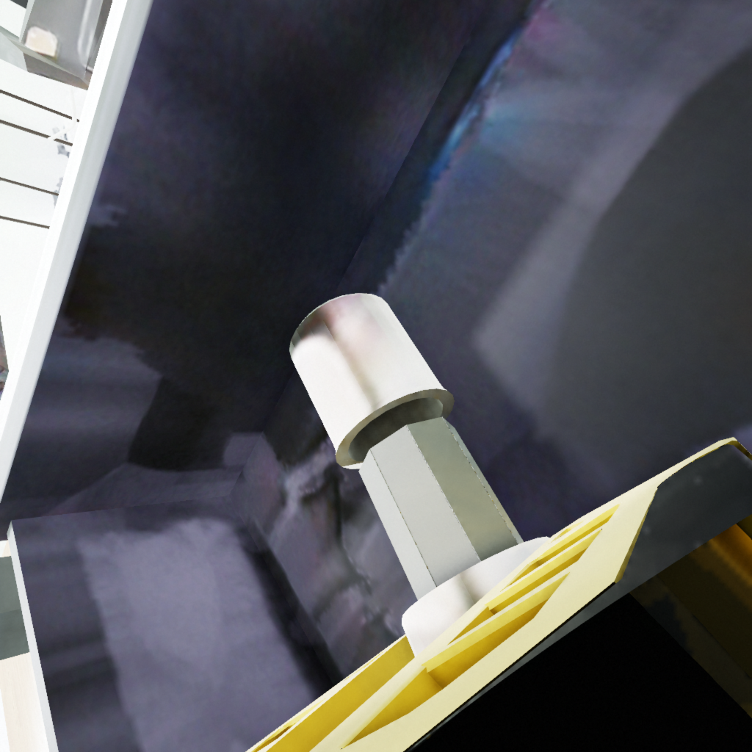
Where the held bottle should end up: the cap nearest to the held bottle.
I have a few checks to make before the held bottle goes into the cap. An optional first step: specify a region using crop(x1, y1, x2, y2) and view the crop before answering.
crop(240, 350, 540, 650)
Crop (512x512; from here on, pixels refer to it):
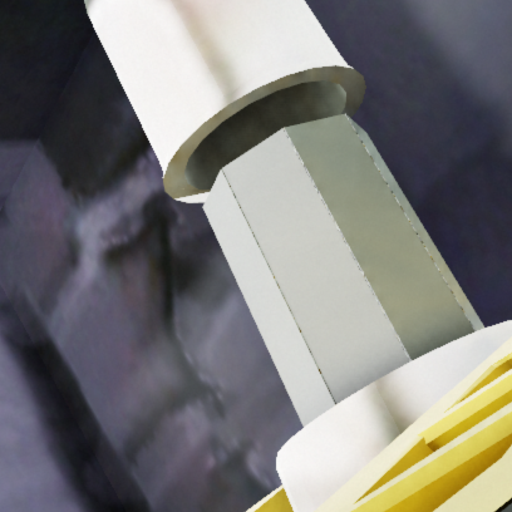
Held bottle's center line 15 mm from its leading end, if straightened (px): (366, 309)
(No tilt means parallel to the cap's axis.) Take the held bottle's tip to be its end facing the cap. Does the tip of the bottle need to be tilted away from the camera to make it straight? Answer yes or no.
no
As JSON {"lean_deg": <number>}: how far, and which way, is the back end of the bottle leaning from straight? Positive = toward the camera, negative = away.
{"lean_deg": 3}
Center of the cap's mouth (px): (267, 138)
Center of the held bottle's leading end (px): (285, 168)
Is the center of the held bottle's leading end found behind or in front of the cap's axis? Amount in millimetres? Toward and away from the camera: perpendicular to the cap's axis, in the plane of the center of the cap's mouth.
In front, 4 mm
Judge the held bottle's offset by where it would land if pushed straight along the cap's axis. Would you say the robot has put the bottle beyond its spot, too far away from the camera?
No
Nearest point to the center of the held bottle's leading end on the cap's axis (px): (292, 182)
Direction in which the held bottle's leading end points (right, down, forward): [-0.41, -0.74, 0.53]
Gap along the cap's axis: 5 mm
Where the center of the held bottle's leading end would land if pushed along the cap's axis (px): (259, 122)
